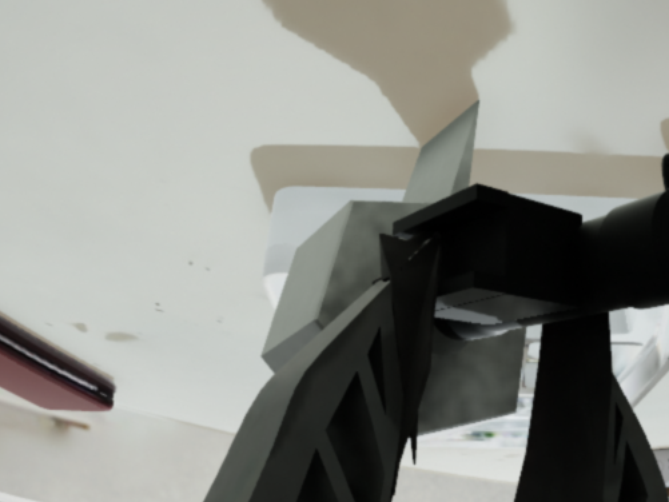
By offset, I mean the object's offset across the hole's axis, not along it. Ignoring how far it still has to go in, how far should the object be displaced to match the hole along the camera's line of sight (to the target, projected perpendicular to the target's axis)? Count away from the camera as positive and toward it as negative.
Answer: -2 mm
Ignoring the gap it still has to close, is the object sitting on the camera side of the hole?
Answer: No
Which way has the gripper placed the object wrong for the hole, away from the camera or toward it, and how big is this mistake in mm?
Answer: Away from the camera, 2 mm.
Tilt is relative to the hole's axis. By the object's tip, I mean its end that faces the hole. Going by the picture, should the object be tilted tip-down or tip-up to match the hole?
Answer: tip-down
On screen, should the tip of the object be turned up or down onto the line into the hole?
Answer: down
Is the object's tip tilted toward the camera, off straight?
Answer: No.
